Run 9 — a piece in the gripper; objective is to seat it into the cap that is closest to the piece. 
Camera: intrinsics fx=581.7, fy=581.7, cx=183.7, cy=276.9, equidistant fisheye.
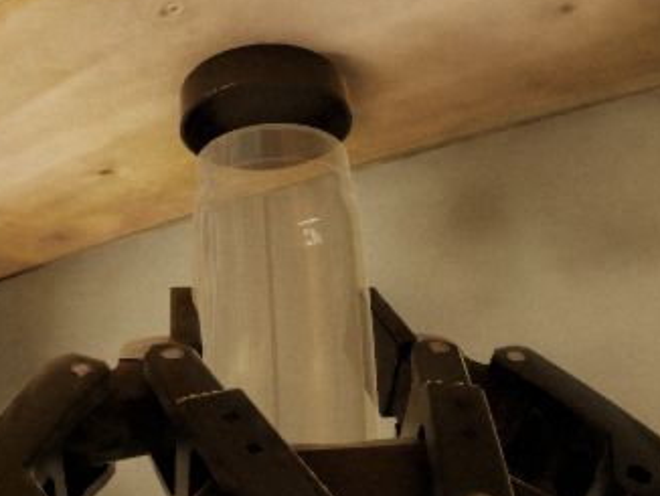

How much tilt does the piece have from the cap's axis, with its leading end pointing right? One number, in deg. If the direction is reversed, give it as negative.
1

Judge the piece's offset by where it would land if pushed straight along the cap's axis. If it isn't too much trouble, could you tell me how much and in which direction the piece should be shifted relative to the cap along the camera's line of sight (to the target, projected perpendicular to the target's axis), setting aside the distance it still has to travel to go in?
6.1 mm toward the camera

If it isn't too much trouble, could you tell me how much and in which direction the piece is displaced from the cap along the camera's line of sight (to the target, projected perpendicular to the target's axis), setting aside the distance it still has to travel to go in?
6.1 mm away from the camera

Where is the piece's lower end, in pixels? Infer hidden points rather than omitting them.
(271, 163)

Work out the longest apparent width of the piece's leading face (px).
151

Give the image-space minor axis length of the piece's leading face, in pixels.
72

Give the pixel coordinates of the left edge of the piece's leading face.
(196, 169)

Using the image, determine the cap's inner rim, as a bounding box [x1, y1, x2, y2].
[184, 82, 348, 169]

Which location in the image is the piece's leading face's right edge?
(346, 158)

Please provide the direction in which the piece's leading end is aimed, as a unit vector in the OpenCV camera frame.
[-0.01, -0.96, 0.30]

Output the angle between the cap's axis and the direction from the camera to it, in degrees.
58

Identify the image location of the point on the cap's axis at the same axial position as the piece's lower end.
(268, 153)

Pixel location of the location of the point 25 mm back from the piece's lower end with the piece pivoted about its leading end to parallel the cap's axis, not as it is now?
(278, 242)

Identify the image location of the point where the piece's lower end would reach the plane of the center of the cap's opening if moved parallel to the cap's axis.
(269, 140)

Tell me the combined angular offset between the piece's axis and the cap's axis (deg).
1
